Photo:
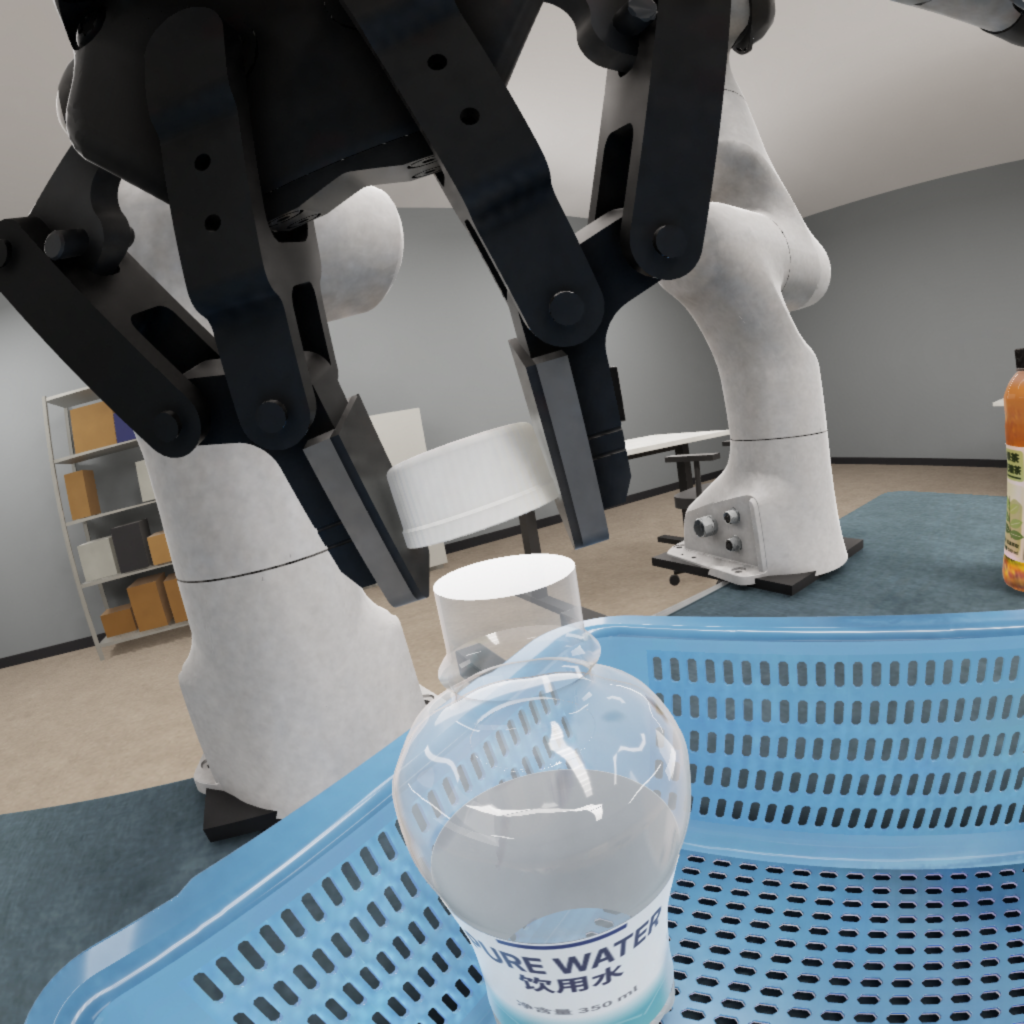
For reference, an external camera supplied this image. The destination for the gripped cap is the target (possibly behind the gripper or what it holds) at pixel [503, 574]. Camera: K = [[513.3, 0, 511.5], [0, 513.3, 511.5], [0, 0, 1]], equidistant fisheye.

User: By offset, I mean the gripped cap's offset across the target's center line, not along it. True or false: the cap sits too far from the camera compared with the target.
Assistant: True

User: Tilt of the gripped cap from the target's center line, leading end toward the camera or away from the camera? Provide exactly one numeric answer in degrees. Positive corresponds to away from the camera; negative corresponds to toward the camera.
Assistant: -4

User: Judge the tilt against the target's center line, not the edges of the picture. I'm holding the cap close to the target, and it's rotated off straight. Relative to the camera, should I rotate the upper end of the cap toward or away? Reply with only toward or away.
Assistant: toward
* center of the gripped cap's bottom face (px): [483, 520]
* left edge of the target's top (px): [432, 586]
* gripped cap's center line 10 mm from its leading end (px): [466, 470]
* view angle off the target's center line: 74°
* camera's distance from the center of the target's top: 8.9 cm
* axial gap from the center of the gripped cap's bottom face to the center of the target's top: 8.2 mm
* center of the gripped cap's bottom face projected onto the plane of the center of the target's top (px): [490, 561]
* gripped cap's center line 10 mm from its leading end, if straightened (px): [474, 468]
